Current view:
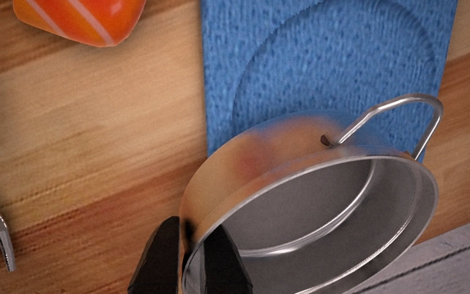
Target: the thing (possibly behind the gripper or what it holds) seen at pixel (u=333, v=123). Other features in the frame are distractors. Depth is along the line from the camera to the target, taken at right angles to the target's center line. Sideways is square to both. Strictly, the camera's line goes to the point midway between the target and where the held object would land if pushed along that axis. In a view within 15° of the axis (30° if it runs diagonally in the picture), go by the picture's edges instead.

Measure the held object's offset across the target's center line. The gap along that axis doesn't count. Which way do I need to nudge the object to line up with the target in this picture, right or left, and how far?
Right, 34 mm
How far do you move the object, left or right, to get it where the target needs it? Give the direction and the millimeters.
34 mm right
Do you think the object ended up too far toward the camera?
No
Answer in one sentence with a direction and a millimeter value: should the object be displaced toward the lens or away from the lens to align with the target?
It should be displaced 5 mm toward the lens.
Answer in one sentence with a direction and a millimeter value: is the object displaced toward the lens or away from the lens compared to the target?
It is displaced 5 mm away from the lens.
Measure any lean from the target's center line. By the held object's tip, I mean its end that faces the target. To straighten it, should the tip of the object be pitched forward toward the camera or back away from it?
The tip should be pitched back away from the camera.
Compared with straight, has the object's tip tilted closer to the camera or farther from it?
Closer to the camera.
